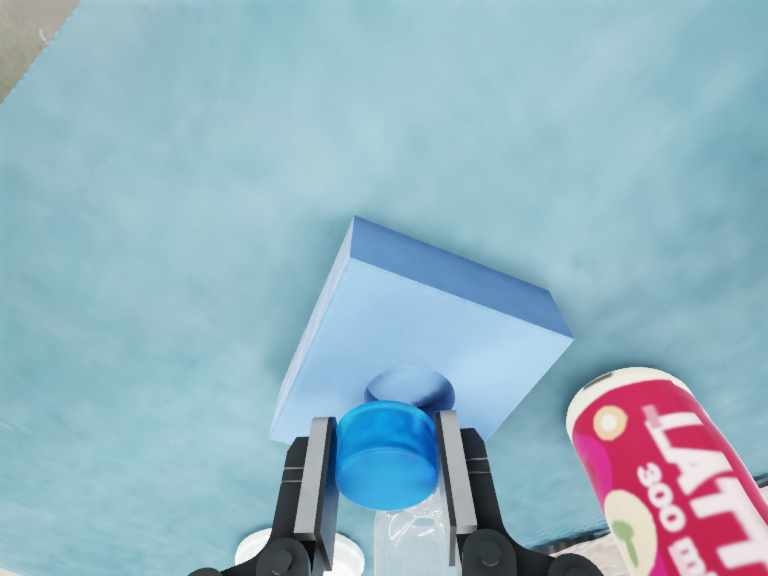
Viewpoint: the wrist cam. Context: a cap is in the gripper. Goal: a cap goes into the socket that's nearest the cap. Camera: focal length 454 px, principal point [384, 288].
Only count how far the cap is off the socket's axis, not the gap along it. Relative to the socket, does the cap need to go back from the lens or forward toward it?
Back from the lens, 7.0 mm.
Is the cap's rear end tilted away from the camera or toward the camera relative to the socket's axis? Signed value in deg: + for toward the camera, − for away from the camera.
1.2
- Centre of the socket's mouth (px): [409, 399]
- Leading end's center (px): [386, 434]
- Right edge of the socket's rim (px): [455, 397]
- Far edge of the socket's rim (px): [409, 429]
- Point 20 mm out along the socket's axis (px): [412, 445]
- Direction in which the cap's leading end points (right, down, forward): [-0.01, -0.54, 0.84]
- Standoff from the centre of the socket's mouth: 20.8 mm
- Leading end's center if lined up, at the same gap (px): [412, 447]
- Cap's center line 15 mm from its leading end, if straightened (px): [386, 476]
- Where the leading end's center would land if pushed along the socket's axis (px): [385, 386]
